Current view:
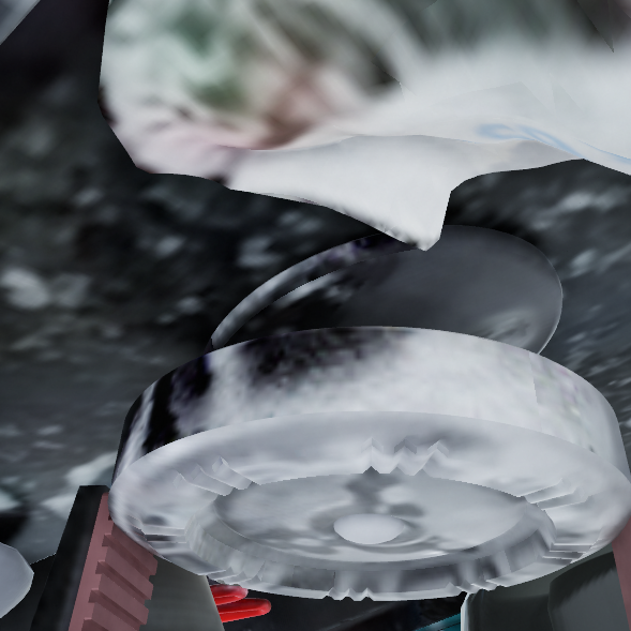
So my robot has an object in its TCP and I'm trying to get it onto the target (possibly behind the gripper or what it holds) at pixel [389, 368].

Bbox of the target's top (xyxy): [206, 250, 565, 451]
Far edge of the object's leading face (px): [393, 536]
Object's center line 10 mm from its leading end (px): [368, 520]
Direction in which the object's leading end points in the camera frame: [0.01, -0.81, 0.58]
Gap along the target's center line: 2.0 cm
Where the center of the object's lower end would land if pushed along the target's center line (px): [339, 358]
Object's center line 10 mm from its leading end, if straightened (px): [384, 518]

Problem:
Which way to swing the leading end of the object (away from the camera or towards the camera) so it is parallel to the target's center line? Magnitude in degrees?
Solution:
Towards, 4°

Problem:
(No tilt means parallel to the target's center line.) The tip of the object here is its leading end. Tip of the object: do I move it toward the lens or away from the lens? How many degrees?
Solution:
Toward the lens, 4°

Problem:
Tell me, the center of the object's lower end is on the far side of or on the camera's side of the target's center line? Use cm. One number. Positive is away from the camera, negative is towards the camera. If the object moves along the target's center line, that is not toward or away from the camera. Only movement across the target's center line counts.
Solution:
-1.0

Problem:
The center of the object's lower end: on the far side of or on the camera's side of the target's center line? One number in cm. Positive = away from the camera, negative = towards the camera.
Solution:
-1.0

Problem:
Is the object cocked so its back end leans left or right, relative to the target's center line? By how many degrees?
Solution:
Left, 14°

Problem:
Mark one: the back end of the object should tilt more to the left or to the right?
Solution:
right
